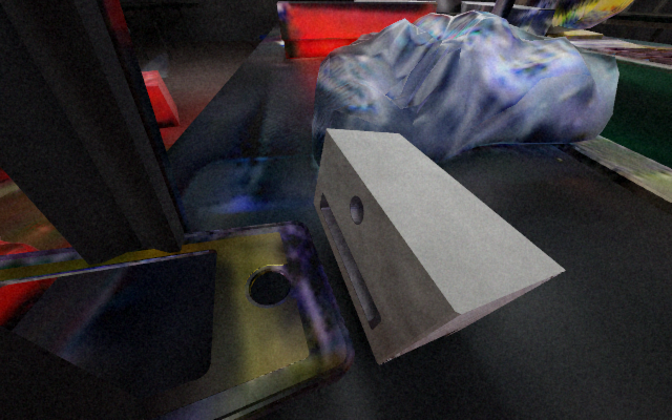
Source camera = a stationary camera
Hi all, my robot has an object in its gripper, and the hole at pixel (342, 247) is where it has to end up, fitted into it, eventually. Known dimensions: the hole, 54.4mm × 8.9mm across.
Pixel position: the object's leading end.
(324, 277)
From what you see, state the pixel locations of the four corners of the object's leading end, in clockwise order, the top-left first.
(305, 220), (359, 357), (353, 366), (304, 231)
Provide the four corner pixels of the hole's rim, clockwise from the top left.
(323, 195), (378, 312), (368, 322), (321, 209)
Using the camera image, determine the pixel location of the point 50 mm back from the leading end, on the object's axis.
(122, 326)
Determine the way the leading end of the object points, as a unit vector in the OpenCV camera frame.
[0.91, -0.10, 0.39]
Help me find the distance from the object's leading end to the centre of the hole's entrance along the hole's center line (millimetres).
11.8 mm
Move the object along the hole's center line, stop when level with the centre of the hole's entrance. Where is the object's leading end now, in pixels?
(356, 269)
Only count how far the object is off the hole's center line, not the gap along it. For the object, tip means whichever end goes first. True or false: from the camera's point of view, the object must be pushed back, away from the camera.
True
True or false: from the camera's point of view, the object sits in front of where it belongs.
True
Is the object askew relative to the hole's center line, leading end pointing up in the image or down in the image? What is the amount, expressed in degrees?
up, 1°
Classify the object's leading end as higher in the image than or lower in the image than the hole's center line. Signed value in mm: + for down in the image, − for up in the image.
8.9
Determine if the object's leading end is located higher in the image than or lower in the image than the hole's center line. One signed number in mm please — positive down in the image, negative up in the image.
8.9
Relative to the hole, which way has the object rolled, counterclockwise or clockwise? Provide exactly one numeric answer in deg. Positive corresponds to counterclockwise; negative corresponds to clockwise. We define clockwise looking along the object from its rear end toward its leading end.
5
